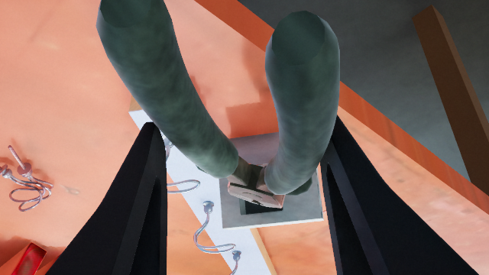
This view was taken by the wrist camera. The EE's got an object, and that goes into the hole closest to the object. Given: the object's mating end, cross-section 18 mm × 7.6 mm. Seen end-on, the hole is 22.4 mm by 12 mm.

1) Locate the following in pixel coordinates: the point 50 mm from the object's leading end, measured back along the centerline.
(255, 180)
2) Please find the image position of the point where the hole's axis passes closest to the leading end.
(260, 201)
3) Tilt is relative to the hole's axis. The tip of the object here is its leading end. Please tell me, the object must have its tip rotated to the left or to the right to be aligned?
To the right.
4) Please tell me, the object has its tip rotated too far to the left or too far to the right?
Too far to the left.
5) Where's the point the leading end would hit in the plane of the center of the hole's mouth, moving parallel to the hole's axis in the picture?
(261, 201)
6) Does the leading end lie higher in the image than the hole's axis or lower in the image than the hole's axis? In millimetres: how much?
higher, 0.1 mm
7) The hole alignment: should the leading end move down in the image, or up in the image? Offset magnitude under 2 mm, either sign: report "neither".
neither
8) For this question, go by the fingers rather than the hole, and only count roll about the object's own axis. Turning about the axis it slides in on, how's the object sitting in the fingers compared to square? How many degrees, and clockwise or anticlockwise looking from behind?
20 degrees clockwise
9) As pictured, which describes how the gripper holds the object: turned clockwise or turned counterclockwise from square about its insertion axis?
It's held turned clockwise from square.
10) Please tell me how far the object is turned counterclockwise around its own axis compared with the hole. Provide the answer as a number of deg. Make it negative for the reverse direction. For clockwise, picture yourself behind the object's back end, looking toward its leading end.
-21
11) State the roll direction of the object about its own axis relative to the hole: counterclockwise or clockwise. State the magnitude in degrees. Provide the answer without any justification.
clockwise, 21 degrees
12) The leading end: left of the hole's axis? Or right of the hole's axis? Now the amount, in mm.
right, 0.4 mm
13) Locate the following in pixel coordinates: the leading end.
(260, 200)
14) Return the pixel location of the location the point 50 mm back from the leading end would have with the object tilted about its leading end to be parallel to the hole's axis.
(241, 189)
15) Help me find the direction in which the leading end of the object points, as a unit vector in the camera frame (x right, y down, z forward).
[0.08, 0.30, 0.95]
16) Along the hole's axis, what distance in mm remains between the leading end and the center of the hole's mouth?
Can't tell exactly from nearly end-on: roughly 0 to 5 mm. A side view would settle it.
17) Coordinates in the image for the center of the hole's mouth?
(260, 201)
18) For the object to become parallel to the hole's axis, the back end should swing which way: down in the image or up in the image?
down
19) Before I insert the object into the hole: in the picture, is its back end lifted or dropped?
Lifted
